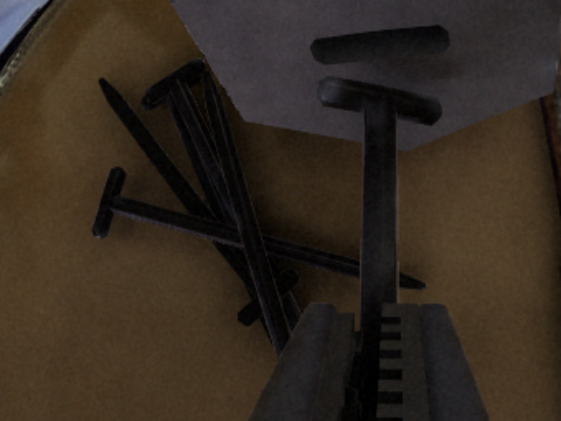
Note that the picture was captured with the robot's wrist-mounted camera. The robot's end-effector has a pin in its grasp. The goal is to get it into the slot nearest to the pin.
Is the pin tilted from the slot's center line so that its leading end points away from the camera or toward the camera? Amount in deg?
toward, 2 deg
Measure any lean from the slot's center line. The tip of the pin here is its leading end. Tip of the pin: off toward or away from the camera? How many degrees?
Toward, 2°
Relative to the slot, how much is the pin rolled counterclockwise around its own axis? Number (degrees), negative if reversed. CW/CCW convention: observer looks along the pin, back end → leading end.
-27
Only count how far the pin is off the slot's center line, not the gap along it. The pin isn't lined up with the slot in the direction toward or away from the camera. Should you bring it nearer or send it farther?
Nearer
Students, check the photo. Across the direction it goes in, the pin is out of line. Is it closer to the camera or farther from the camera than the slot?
Farther
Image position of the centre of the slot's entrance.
(379, 45)
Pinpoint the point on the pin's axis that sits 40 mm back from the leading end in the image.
(378, 348)
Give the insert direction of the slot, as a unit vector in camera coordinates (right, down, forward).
[0.01, -0.93, 0.37]
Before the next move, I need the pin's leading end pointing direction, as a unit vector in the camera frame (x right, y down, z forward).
[0.02, -0.94, 0.35]
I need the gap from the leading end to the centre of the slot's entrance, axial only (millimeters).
4.8 mm
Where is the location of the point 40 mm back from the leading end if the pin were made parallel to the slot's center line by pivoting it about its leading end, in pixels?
(381, 346)
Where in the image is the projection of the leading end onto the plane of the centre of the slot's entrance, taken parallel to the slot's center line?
(380, 64)
